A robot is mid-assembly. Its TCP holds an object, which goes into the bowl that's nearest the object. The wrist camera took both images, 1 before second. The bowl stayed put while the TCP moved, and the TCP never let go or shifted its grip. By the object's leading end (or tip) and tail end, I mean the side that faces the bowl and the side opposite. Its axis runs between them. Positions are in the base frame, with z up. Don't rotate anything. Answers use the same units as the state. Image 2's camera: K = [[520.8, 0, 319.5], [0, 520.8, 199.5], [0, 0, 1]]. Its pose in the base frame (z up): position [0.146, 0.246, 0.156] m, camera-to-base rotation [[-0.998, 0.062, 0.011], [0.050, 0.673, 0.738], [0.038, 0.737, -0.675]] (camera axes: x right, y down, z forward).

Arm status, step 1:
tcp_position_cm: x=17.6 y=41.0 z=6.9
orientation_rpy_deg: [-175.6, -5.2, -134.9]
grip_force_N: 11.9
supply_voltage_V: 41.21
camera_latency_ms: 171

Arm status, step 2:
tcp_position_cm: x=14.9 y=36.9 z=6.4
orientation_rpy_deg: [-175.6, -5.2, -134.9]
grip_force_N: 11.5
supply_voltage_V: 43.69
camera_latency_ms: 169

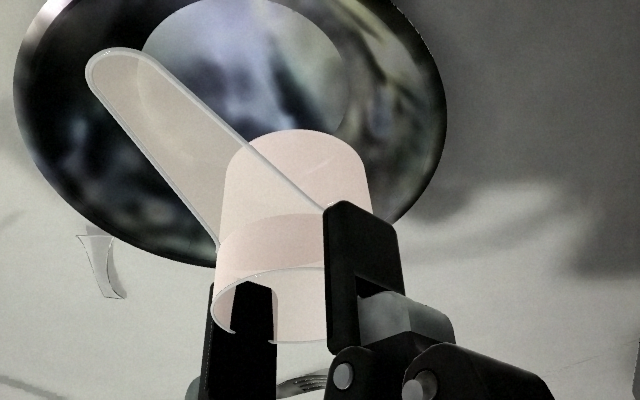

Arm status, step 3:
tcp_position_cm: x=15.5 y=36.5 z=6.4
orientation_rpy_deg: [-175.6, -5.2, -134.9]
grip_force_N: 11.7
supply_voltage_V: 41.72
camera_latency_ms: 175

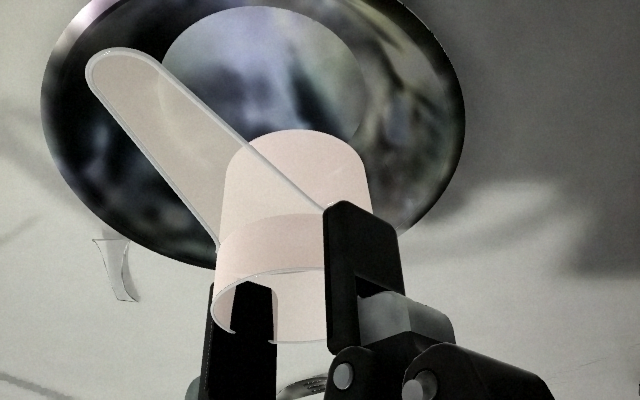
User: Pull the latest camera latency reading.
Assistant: 175 ms

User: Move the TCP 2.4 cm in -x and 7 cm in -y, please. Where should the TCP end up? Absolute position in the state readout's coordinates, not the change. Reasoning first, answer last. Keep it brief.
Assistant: Now at x=15.5 y=36.5 z=6.4
Move by x=-2.4 y=-7.0 z=0.0
x: 15.5 - 2.4 = 13.1
y: 36.5 - 7.0 = 29.5
z: 6.4 + 0.0 = 6.4
Answer: x=13.1 y=29.5 z=6.4
